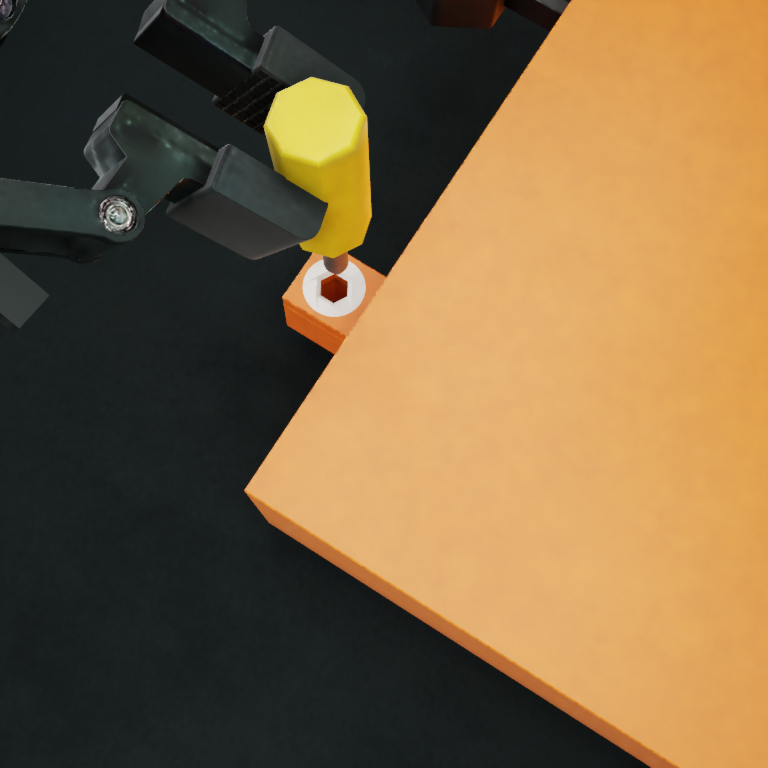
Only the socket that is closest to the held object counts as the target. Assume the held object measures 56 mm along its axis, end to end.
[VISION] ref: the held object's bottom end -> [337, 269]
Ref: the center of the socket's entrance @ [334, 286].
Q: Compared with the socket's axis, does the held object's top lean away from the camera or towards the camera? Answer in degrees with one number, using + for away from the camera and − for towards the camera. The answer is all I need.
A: 1

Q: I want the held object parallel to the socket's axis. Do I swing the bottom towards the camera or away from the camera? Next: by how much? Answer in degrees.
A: 1° away

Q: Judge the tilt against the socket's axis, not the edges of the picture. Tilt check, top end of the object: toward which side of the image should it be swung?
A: Right

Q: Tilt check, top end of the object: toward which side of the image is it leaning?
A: Left

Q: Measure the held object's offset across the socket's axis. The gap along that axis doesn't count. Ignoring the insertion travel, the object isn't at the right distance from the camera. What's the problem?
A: It's too close to the camera.

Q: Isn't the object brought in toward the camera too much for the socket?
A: Yes

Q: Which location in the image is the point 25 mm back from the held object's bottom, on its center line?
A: [329, 214]

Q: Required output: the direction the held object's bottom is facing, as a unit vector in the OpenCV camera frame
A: [0.01, 0.27, 0.96]

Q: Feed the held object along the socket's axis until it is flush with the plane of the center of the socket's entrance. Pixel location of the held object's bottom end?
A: [337, 313]

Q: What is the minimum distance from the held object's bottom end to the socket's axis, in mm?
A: 6.6
